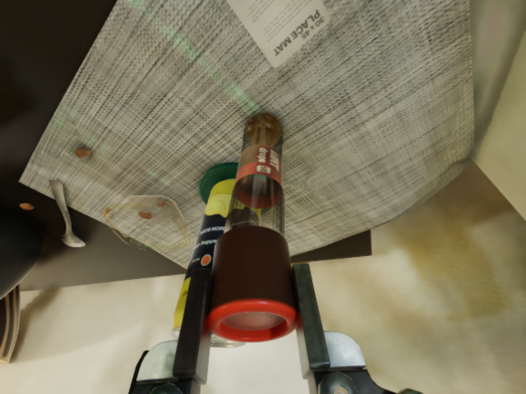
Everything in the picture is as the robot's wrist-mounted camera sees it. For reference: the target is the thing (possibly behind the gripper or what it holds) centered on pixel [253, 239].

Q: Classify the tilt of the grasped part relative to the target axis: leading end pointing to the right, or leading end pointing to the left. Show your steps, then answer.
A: Leading end at [251, 250]
30 mm back along its center line: [251, 308]
If it were straight, that would be at [245, 311]
The difference has a component of 6.1 px to the right
At about 2.32 px/mm, that's 6.1 / 2.32 = 2.6 mm
Its back end leans asin(2.6 / 30) = 5° that way, so its leading end points to the left
So: Left
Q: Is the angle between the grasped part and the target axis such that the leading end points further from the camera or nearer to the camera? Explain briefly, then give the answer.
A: Leading end at [251, 250]
30 mm back along its center line: [251, 308]
If it were straight, that would be at [245, 311]
The difference has a component of 2.7 px nearer to the camera
At about 0.73 px/mm, that's 2.7 / 0.73 = 3.7 mm
Its back end leans asin(3.7 / 30) = 7° that way, so its leading end points further from the camera
So: Further
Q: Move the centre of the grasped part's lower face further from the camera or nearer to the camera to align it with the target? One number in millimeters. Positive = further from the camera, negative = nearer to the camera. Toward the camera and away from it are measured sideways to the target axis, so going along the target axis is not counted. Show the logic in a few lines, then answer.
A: Leading end at [251, 250], target at [253, 239]
Gap along the axis ≈ 7.1 mm
Pushed straight on, it lands at [253, 238]
Its miss has a component of 0.2 px nearer to the camera
Scale that way ≈ 1.0 px/mm
Offset = 0.2 / 1.0 = 0.2 mm
So: +0.2
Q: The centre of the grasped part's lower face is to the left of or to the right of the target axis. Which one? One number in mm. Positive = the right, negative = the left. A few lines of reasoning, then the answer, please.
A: Leading end at [251, 250], target at [253, 239]
Gap along the axis ≈ 7.1 mm
Pushed straight on, it lands at [253, 238]
Its miss has a component of 0.5 px to the left
Scale that way ≈ 1.84 px/mm
Offset = 0.5 / 1.84 = 0.3 mm
So: -0.3
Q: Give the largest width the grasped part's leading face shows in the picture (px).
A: 74
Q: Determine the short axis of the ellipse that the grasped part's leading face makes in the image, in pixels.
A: 45
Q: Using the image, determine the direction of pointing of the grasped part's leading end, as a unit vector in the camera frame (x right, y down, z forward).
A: [-0.03, -0.65, 0.76]
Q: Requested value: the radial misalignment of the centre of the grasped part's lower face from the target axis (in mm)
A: 0.3
